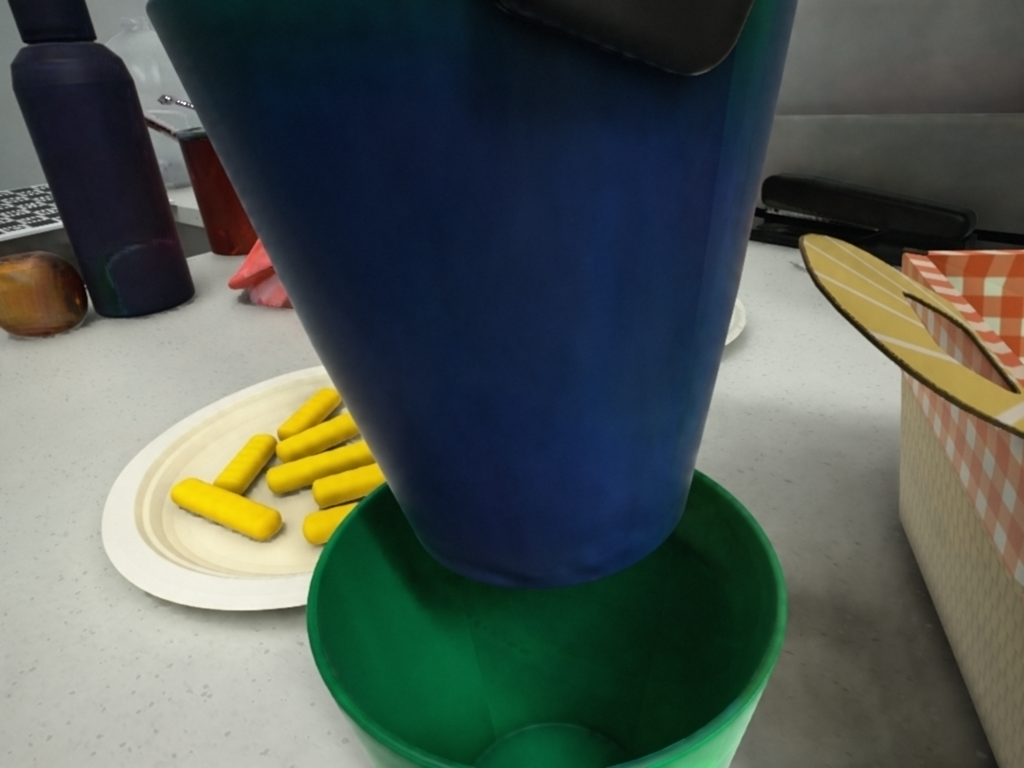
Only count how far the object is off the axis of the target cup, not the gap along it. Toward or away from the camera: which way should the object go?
Toward the camera
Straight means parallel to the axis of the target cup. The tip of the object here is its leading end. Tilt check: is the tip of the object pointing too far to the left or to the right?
right
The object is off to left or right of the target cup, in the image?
Right
